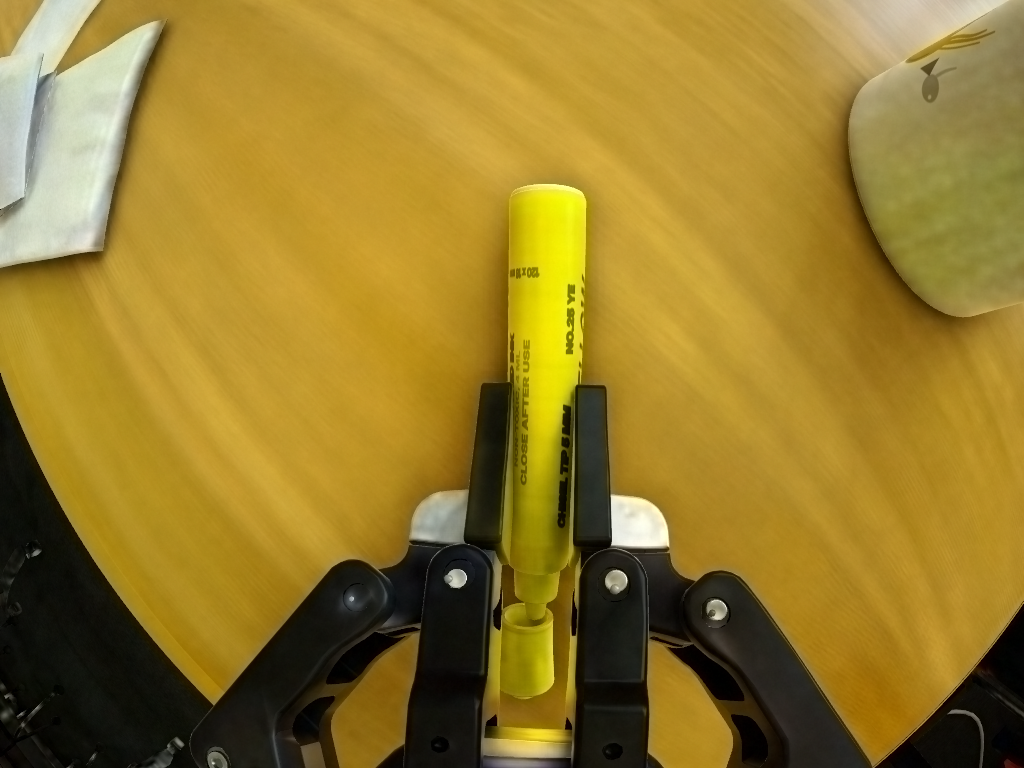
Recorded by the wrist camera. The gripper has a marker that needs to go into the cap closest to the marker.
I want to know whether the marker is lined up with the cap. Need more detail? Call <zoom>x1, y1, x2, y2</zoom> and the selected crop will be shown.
<zoom>430, 470, 610, 650</zoom>
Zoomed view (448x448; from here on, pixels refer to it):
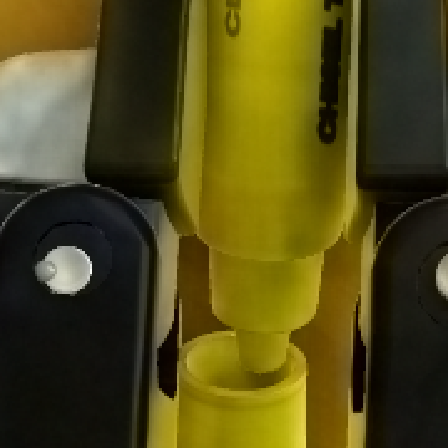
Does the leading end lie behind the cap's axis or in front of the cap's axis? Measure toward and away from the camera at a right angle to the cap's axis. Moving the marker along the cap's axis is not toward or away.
in front
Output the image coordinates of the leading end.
(260, 374)
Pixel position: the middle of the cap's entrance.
(240, 361)
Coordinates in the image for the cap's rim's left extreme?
(186, 359)
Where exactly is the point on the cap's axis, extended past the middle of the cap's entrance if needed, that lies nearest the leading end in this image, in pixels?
(241, 349)
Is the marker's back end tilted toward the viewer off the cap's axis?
yes
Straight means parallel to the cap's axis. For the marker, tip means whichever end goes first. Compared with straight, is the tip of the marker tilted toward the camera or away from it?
The tip is tilted 3° away from the camera.
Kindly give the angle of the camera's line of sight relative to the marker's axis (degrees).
55°
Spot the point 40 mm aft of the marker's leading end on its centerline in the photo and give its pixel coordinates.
(276, 40)
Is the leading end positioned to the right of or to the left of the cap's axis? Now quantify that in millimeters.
right, 2.3 mm
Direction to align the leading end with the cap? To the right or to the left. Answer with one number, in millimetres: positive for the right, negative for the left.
-2.3
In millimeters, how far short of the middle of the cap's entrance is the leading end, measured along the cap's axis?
1.7 mm
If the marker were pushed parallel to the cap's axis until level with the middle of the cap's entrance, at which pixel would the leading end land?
(259, 386)
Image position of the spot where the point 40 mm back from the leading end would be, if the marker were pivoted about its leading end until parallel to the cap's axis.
(275, 34)
